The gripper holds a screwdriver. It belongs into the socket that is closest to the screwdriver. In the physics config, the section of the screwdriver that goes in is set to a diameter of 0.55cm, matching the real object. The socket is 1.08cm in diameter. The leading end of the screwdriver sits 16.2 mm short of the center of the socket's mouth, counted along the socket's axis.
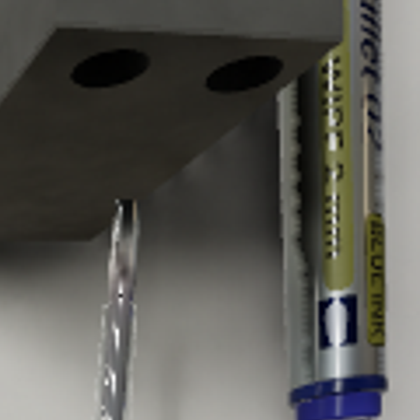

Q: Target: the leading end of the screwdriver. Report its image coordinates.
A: (128,200)

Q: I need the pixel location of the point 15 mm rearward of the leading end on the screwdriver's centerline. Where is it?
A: (119,314)

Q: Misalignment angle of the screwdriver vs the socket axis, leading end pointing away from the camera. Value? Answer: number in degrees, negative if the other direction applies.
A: -4

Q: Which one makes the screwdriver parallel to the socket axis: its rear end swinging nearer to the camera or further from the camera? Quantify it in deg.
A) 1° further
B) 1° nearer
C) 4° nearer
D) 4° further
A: C

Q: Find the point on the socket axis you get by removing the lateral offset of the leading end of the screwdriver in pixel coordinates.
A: (116,196)

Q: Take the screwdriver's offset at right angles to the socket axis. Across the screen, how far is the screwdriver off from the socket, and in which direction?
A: 1.6 mm to the right

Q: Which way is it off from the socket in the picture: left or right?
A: Right

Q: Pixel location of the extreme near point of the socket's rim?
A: (108,50)

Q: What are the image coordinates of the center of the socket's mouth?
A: (110,69)

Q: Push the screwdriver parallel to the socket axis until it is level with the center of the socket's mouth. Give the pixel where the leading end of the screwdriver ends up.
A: (121,74)

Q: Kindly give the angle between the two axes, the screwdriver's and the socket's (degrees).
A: 9
